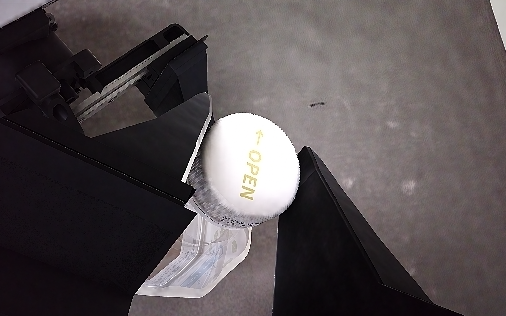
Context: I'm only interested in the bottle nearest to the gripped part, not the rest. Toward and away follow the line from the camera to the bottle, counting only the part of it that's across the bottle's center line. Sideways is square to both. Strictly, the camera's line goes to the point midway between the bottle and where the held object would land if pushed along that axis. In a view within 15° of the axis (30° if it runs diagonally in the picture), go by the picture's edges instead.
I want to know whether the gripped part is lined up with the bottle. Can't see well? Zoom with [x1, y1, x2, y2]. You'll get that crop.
[120, 70, 320, 270]
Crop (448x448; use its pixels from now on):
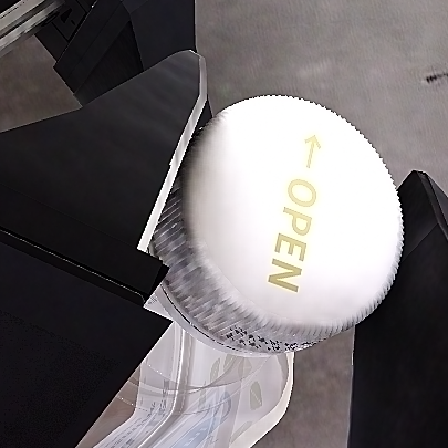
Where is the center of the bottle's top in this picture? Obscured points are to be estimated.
(207,293)
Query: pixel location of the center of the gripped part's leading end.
(247,243)
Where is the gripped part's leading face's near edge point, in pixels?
(148,285)
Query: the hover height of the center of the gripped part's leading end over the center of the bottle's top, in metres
0.0055 m
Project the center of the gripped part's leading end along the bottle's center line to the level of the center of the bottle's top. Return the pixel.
(233,250)
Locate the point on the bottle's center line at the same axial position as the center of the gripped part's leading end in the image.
(220,288)
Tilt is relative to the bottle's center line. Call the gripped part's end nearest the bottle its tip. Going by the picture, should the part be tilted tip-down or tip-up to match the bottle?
tip-up
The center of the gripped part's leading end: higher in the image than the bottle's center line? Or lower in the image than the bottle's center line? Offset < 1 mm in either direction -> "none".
Higher
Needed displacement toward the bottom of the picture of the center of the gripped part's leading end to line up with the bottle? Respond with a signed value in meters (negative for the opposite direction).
0.0038
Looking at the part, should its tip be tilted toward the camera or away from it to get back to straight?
away
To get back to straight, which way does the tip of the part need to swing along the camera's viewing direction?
Away from the camera
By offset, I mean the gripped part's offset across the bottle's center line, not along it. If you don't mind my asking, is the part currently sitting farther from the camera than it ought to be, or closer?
farther
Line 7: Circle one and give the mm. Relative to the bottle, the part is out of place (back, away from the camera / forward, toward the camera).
Back, away from the camera, 5.9 mm
